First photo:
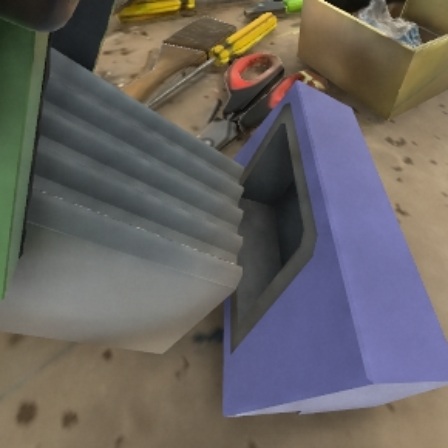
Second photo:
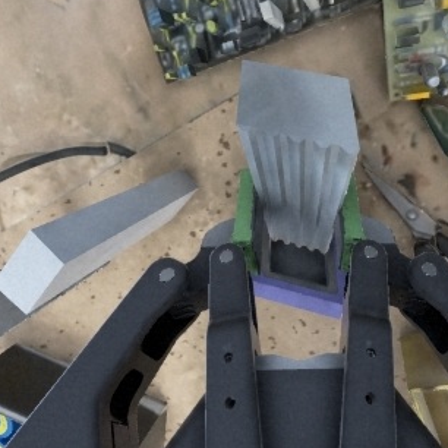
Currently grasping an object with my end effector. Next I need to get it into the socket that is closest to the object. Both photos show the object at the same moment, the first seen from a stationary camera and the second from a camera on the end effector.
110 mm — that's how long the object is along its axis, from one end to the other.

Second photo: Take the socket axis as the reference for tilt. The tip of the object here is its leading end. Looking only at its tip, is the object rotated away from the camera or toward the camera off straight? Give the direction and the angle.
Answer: Away from the camera, 14.2°
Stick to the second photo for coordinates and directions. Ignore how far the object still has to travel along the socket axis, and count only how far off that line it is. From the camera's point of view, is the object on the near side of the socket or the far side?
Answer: The far side.
